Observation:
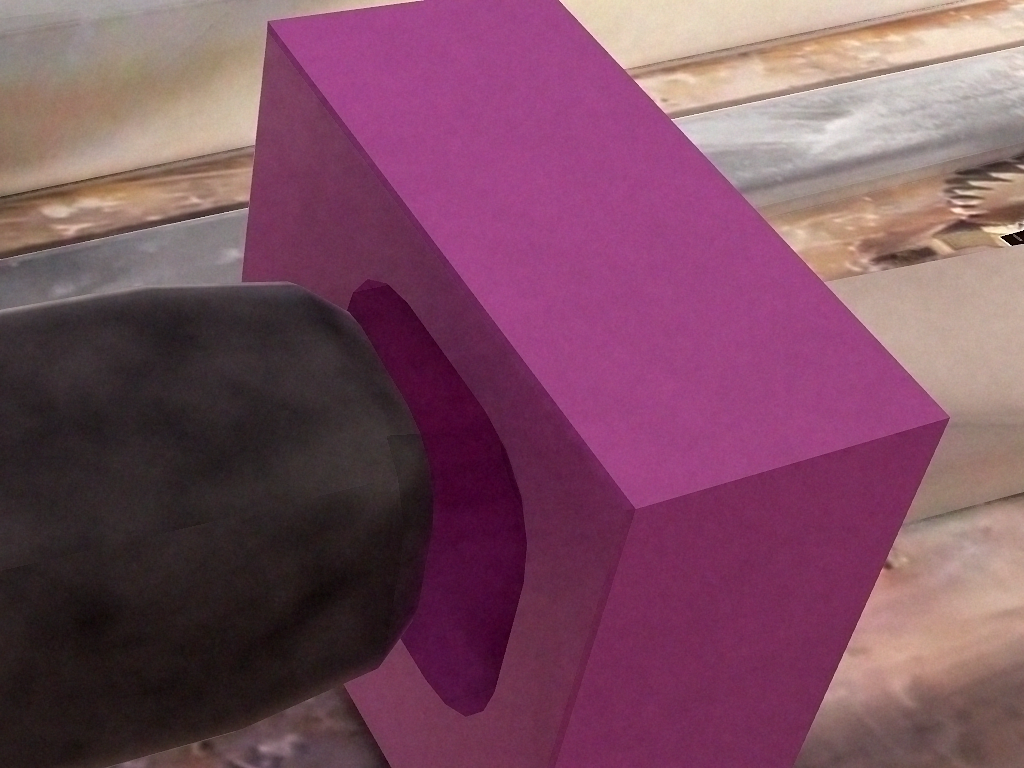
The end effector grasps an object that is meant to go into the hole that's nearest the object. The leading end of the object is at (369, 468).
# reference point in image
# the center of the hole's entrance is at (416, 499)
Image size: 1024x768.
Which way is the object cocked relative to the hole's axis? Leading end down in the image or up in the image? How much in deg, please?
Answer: 1.6° down
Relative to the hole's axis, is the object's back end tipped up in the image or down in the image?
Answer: up
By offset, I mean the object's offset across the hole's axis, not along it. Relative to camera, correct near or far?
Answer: Far
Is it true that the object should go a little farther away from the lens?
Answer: Yes
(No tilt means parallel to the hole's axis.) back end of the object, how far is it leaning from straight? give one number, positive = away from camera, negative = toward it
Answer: +3.3°
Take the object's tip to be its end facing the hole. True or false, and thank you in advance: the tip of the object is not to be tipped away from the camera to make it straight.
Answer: False
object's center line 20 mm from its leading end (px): (244, 496)
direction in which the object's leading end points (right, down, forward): [0.89, -0.19, 0.41]
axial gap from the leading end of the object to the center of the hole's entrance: 12.8 mm
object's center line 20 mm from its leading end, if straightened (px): (247, 499)
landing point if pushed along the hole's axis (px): (444, 448)
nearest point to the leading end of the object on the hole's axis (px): (345, 518)
